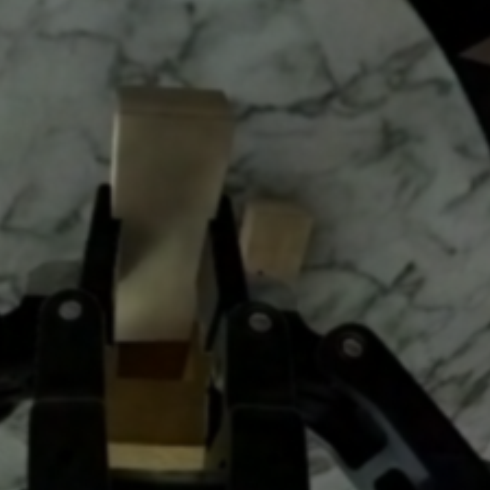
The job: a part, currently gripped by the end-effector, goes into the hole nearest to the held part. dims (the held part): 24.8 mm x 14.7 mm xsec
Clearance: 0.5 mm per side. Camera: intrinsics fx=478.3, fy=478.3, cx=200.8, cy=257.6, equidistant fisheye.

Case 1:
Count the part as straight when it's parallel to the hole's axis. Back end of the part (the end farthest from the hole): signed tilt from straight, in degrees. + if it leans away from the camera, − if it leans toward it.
3°
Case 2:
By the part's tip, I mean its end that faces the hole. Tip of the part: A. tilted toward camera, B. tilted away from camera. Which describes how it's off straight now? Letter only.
A
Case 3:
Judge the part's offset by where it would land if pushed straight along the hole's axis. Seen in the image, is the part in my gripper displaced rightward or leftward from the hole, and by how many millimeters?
Leftward, 4.0 mm
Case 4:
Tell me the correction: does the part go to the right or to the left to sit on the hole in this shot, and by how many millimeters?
To the right, 4.0 millimeters
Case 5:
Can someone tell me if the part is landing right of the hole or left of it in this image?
It's landing left of it.
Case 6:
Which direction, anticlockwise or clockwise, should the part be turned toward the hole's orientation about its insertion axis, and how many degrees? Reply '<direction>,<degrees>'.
clockwise,6
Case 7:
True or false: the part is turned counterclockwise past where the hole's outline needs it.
True
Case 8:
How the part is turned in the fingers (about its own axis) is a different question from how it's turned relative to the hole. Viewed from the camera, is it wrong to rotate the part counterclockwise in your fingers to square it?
Yes
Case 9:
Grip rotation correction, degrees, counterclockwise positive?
-6°
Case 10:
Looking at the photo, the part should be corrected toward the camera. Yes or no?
Yes
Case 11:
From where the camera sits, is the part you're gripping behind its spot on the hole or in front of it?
Behind
